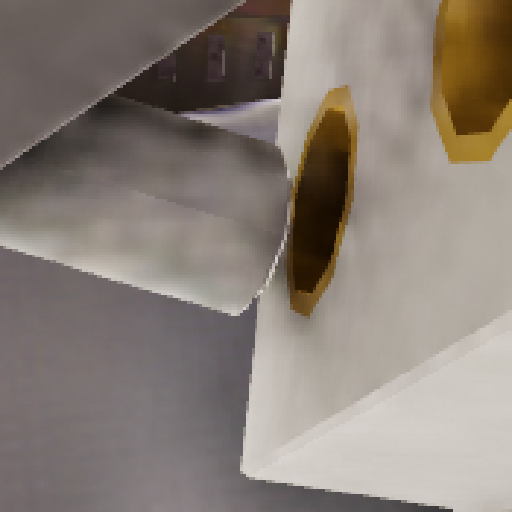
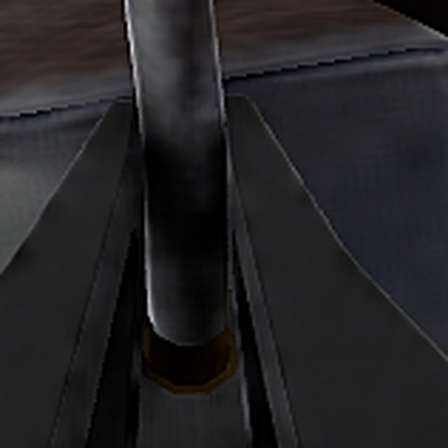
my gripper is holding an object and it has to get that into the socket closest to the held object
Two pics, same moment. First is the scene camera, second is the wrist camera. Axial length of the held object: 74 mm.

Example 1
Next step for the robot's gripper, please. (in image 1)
Swing the object's rear end 5° down in the image and 9° away from the camera, pivoting on its leading end. Move the object 2.7 mm up in the image and 2.1 mm towards the camera. Then slide it straight in.
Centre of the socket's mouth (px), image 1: [319, 198]
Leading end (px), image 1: [256, 230]
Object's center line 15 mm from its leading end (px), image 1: [32, 163]
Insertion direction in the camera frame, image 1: [0.96, 0.20, 0.20]
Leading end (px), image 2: [188, 314]
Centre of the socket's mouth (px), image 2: [186, 349]
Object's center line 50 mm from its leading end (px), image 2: [175, 44]
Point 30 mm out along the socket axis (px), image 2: [198, 181]
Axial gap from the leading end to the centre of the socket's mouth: 3.1 mm
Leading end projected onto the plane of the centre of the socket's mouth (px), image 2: [187, 329]
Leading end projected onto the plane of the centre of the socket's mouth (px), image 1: [302, 239]

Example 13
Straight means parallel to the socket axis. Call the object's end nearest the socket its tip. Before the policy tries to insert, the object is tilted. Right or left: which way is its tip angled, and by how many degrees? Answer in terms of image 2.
Right, 4 degrees

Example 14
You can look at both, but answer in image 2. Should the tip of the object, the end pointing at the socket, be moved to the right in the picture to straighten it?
No
